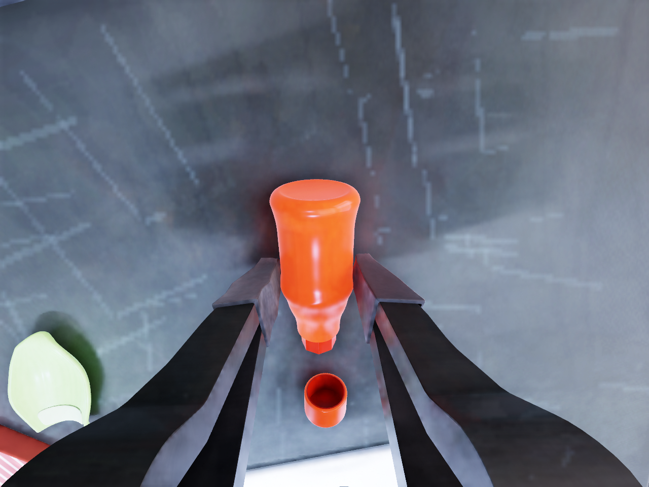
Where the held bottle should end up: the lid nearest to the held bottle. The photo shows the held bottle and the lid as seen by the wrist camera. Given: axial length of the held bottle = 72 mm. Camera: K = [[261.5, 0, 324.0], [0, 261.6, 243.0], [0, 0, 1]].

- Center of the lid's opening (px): (325, 390)
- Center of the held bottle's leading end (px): (318, 339)
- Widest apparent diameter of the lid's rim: 37 px
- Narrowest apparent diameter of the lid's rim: 33 px
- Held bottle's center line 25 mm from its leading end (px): (317, 297)
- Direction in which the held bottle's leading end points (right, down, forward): [0.01, 0.88, 0.48]
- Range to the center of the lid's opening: 14.2 cm
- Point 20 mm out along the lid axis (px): (326, 358)
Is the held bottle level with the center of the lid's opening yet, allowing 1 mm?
No
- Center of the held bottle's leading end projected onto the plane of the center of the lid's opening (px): (318, 377)
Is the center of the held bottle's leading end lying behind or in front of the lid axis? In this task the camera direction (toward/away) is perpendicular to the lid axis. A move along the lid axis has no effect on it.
Behind
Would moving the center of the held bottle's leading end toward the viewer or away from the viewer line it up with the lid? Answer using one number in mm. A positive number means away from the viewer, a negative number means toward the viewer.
-7.2
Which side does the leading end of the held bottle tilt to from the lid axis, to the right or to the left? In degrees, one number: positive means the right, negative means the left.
1
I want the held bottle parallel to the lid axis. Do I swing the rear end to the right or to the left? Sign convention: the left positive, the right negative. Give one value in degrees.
-1
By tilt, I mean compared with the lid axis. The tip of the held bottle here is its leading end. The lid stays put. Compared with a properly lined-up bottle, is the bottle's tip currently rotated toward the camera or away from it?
The tip is rotated 6° away from the camera.
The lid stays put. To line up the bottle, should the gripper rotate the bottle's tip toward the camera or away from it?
Rotate the tip 6° toward the camera.
